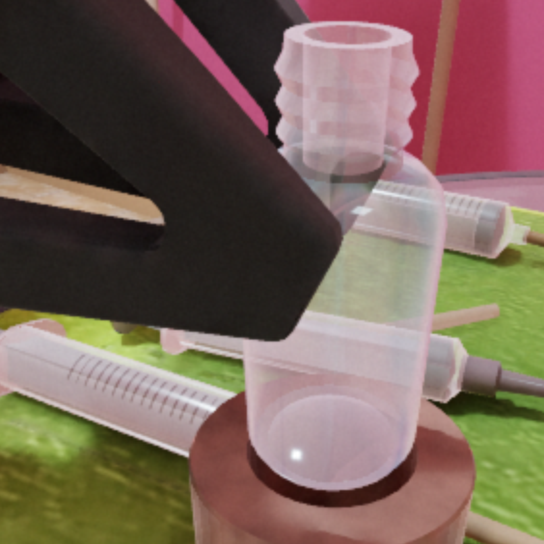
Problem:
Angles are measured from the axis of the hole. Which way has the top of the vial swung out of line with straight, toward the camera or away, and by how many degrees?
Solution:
Toward the camera, 6°
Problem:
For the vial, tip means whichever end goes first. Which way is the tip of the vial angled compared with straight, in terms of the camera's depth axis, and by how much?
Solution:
Away from the camera, 6°
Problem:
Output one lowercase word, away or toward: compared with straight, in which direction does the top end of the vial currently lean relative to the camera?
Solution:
toward
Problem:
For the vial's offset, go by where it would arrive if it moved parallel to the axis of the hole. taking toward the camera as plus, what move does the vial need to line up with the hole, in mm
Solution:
+1 mm
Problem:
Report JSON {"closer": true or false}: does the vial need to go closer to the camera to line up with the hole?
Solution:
{"closer": true}
